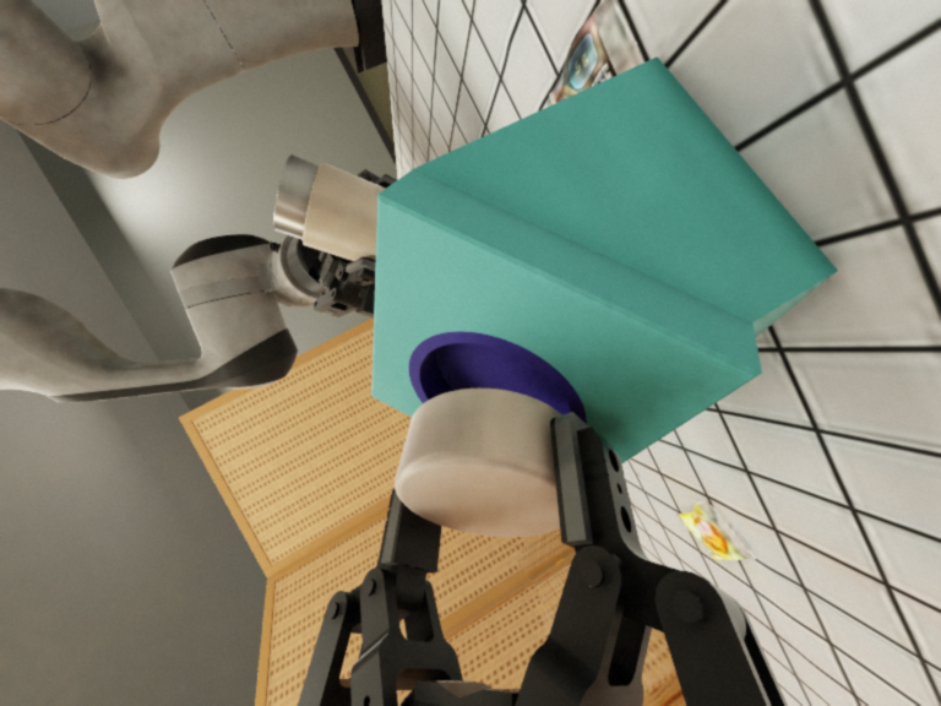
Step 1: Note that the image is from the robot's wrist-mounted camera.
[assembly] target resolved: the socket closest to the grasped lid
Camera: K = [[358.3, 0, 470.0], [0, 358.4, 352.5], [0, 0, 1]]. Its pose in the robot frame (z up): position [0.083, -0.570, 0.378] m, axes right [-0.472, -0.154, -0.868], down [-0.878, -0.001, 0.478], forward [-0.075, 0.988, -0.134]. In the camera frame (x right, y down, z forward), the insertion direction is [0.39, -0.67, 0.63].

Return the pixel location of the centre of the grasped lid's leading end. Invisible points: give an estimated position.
[490, 438]
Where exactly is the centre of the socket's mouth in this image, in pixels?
[490, 403]
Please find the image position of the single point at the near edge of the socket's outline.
[511, 353]
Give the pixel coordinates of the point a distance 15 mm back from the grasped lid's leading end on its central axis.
[487, 475]
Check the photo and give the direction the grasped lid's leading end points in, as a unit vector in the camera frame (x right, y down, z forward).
[0.12, -0.71, 0.69]
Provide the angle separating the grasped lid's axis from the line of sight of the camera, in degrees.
59
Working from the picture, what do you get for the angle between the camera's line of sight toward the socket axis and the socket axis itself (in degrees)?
56
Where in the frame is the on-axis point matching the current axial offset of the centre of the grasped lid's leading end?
[477, 432]
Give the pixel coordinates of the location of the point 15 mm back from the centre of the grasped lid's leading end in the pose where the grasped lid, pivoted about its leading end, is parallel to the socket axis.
[476, 472]
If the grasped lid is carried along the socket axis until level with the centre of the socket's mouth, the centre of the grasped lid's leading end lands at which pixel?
[503, 409]
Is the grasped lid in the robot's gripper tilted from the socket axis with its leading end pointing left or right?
left
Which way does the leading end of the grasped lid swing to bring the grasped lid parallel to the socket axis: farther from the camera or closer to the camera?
closer
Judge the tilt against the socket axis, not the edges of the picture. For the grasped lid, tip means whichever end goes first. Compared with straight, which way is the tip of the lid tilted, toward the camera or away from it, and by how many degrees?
Away from the camera, 4°
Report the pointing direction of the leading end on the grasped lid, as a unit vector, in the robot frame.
[0.51, 0.67, -0.54]
